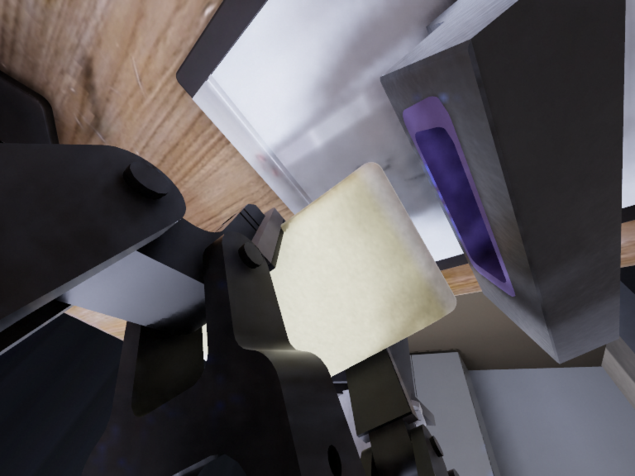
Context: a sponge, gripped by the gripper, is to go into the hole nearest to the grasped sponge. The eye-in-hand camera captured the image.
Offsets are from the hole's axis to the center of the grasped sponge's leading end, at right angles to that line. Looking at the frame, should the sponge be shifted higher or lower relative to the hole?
Lower

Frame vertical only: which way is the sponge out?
Toward the top

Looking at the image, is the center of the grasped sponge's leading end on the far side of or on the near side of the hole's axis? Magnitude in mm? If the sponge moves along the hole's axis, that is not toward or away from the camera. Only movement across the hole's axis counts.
near side, 6.0 mm

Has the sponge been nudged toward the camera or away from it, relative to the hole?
Toward it

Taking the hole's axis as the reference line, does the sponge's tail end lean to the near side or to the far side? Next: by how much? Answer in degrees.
near side, 4 degrees

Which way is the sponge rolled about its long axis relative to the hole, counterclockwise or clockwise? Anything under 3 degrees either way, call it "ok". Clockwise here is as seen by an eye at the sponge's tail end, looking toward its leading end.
counterclockwise

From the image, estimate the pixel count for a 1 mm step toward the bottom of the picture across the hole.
2.7

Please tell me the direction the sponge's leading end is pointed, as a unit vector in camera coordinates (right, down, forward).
[0.81, -0.56, -0.16]

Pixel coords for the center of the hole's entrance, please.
[464, 215]

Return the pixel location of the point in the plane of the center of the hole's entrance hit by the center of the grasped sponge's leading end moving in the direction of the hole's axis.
[465, 208]

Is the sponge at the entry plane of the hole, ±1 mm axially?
no

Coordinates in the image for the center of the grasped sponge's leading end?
[418, 238]

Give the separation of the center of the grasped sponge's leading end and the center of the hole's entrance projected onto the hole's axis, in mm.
19.4 mm

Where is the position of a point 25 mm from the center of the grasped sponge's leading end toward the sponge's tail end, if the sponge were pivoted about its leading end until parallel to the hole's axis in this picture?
[364, 272]
